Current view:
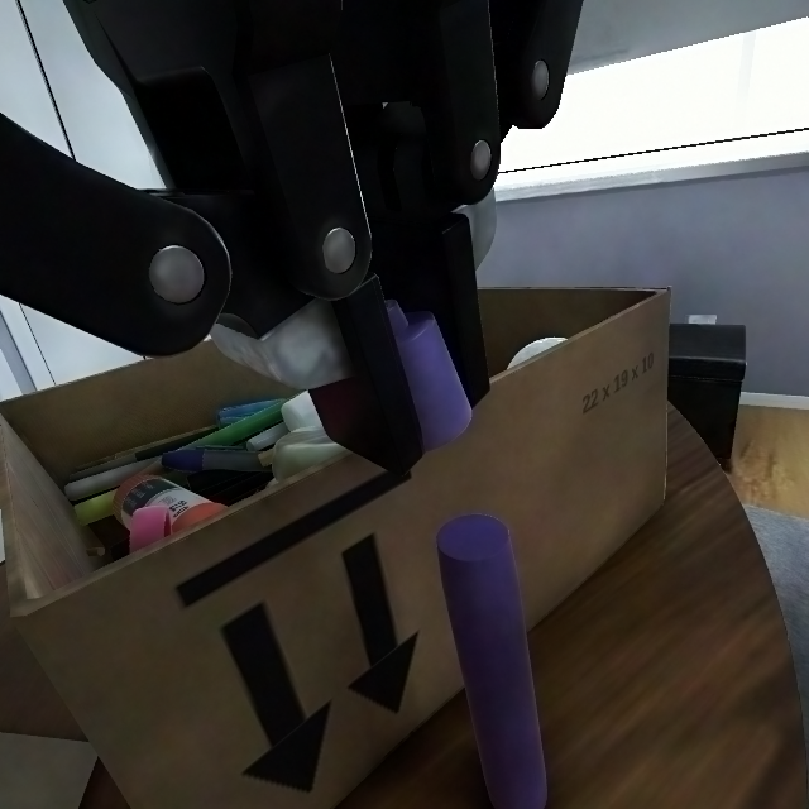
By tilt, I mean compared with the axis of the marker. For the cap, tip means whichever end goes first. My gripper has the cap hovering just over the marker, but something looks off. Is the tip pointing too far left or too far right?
Too far right.
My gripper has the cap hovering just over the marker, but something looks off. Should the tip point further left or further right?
Further left.
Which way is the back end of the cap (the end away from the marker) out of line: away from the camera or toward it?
Toward it
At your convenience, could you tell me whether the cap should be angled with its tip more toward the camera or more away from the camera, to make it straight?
Toward
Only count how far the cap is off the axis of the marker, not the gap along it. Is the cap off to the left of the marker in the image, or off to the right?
It's off to the left.
